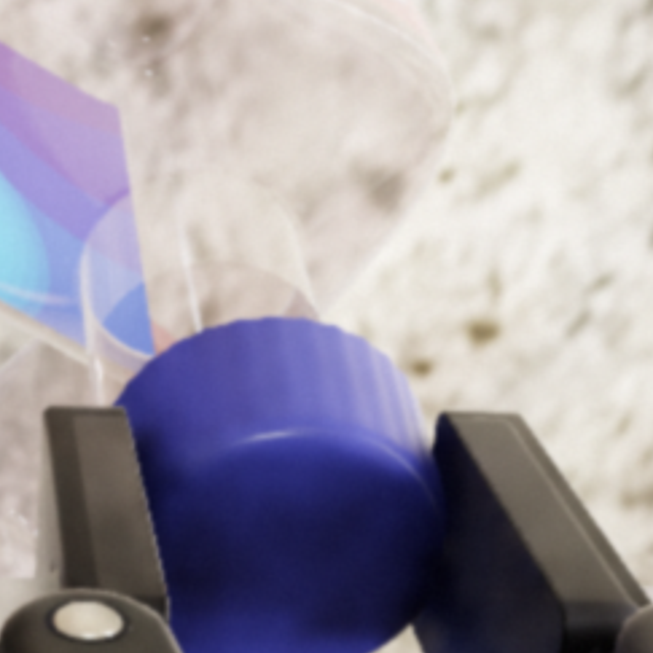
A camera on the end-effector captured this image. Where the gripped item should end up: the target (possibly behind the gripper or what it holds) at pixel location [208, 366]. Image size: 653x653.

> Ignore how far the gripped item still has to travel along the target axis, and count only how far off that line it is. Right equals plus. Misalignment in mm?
3 mm

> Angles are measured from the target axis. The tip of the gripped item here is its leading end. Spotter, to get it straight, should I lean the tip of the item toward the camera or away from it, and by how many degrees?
Away from the camera, 2°

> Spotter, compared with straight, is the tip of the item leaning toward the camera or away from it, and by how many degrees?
Toward the camera, 2°

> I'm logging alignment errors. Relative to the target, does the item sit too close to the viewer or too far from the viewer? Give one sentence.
It sits too close to the viewer.
